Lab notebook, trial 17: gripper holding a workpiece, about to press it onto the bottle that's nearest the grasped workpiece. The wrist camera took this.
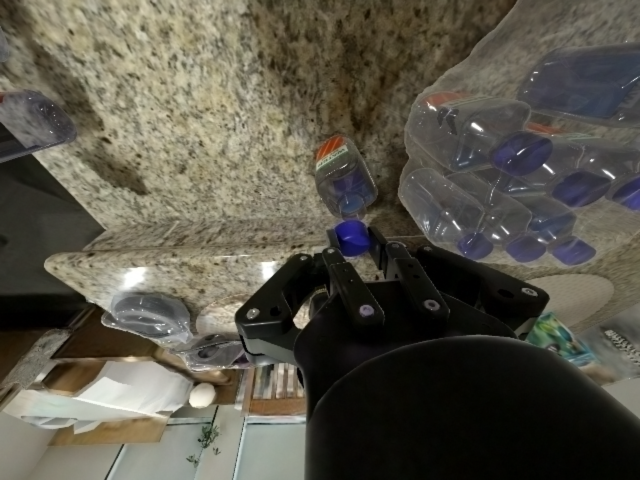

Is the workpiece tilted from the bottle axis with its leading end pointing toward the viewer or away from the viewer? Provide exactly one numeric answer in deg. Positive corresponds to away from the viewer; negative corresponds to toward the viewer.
-10
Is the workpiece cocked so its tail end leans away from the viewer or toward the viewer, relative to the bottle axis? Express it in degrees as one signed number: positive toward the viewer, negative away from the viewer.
-10
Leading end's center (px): (349, 232)
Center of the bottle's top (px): (353, 212)
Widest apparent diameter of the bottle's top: 26 px
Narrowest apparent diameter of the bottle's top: 21 px
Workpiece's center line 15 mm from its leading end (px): (352, 245)
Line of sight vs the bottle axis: 35 deg
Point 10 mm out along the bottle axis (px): (355, 218)
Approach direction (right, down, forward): [-0.03, -0.66, 0.75]
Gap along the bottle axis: 26.7 mm
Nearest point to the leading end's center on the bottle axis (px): (358, 229)
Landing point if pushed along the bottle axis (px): (345, 215)
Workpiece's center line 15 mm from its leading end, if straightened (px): (352, 243)
